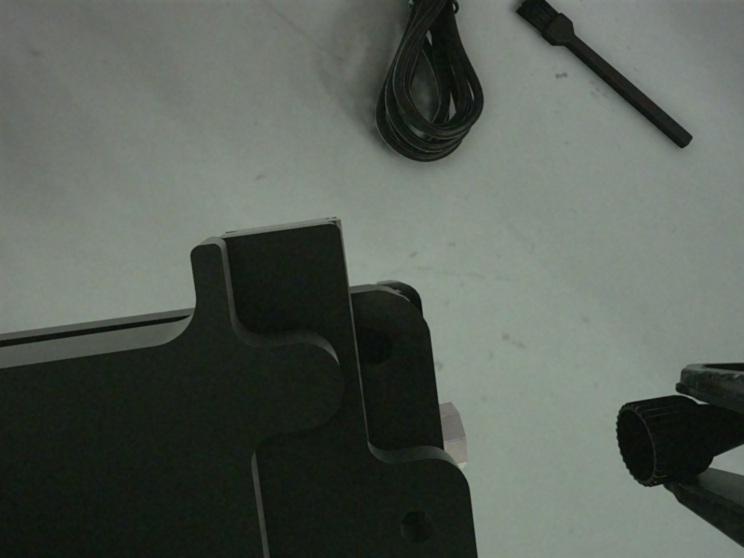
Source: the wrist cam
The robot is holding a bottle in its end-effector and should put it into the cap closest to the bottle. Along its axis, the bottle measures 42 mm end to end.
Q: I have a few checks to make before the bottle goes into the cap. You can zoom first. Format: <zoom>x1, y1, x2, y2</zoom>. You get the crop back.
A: <zoom>374, 188, 744, 558</zoom>
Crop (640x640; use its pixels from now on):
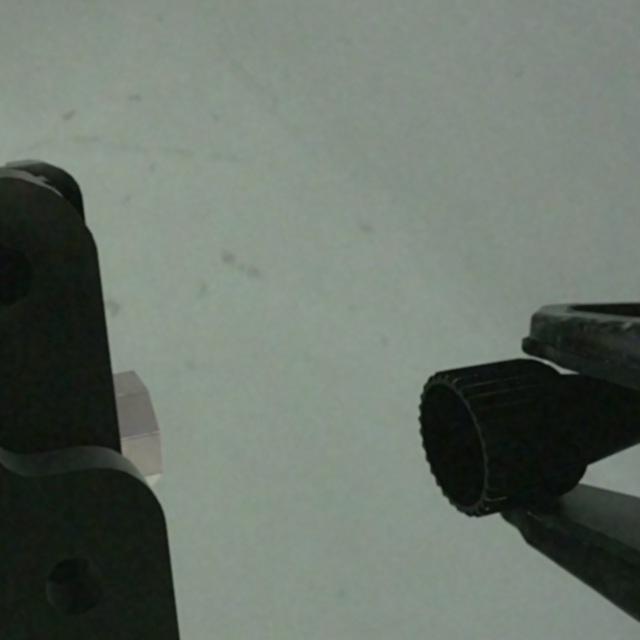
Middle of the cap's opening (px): (452, 444)
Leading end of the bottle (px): (143, 427)
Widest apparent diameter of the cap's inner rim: 127 px
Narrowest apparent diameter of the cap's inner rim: 54 px
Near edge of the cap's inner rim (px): (480, 440)
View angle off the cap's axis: 64°
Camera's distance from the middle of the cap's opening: 17.3 cm
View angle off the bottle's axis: 75°
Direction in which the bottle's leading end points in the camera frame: [0.97, -0.16, 0.19]
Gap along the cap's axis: 33.8 mm
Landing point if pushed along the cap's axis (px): (440, 369)
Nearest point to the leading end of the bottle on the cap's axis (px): (156, 505)
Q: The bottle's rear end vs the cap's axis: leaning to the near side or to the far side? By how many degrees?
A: 0°
